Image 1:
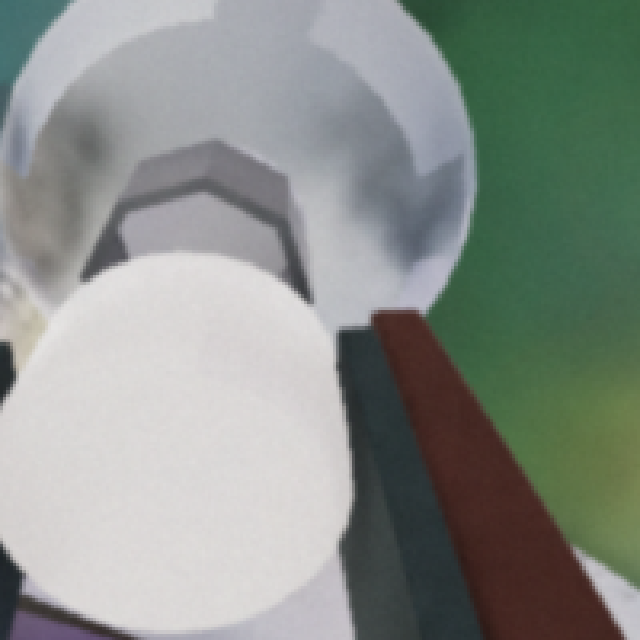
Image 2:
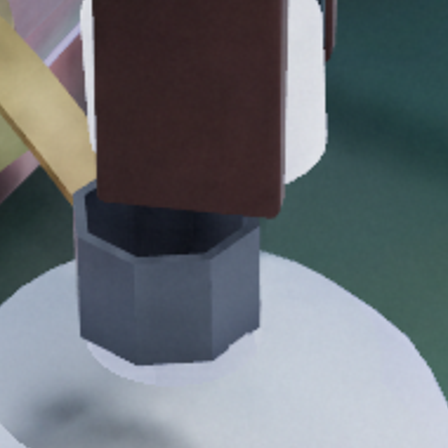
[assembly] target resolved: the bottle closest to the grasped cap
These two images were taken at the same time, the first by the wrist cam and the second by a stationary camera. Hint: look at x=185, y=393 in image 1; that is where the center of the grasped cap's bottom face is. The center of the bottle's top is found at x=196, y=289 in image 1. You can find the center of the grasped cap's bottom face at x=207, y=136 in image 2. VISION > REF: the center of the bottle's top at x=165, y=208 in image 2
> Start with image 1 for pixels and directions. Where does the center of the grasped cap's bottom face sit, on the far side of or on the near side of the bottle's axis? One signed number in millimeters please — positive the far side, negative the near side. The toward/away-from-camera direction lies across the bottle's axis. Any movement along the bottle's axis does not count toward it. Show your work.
Image 1: leading end at x=185, y=393, bottle at x=196, y=289
Image 2: leading end at x=207, y=136, bottle at x=165, y=208
Let g be the gap along the axis, d the offset away from image 1's camera, and s the offset to the right in image 1
s ≈ 1.0 mm
In image 1 it looks 9.5 mm out along the axis: 0.41 g + 0.91 d - 0.01 s = 9.5
In image 2 it looks 8.5 mm out along the axis: 0.82 g - 0.24 d + 0.52 s = 8.5
Solving: g = 11.3 mm, d = 5.4 mm
Answer: 5.4
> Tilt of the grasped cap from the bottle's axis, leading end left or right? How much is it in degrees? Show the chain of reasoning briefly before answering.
Leading end at x=185, y=393
10 mm back along its center line: x=181, y=457
If it were straight, that would be at x=172, y=455
The difference has a component of 8.5 px right
At about 12.36 px/mm, that's 8.5 / 12.36 = 0.7 mm
Its back end leans asin(0.7 / 10) = 4° that way, so its leading end points left
Answer: 4 deg left
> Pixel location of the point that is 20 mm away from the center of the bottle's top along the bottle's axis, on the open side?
x=173, y=391
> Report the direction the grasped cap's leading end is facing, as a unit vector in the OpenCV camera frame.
[0.04, -0.37, 0.93]
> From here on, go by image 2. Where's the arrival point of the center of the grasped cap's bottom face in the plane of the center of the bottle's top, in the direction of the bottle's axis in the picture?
x=208, y=214
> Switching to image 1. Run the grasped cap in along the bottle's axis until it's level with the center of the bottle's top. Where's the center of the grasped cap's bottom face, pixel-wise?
x=196, y=337
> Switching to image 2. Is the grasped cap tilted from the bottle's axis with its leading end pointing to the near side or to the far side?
near side
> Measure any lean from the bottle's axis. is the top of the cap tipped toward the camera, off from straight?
no
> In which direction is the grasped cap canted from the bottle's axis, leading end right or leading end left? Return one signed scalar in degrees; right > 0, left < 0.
-2
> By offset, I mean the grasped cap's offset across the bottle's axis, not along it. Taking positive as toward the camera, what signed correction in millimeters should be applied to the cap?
-1.3 mm
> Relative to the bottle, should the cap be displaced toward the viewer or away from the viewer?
Away from the viewer
